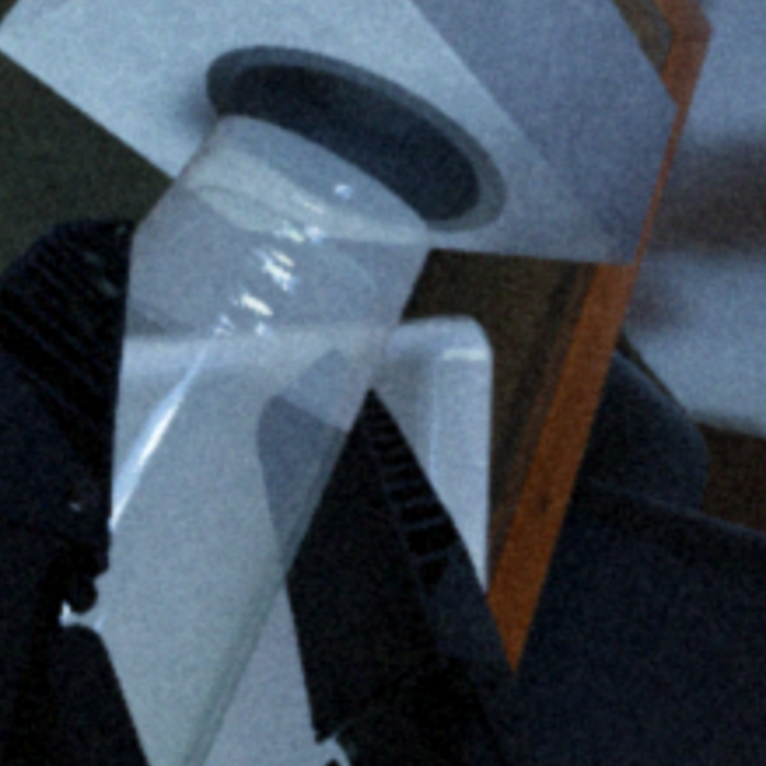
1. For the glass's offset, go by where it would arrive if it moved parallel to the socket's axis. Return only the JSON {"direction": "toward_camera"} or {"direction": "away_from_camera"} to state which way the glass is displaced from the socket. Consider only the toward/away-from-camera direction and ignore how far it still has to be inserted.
{"direction": "away_from_camera"}
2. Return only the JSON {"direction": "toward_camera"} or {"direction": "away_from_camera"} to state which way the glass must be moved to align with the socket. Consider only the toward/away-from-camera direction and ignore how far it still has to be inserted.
{"direction": "toward_camera"}
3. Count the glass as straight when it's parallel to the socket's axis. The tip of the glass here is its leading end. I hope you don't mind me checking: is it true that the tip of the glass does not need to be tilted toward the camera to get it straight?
Yes
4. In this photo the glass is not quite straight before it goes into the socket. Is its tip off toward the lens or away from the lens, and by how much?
Toward the lens, 9°
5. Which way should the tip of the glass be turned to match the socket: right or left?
Left
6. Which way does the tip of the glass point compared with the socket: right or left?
Right
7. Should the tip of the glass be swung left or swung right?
It should be swung left.
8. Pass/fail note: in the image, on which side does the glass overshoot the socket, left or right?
Left
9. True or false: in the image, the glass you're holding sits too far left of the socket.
True
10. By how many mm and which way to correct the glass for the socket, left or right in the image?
1.5 mm right
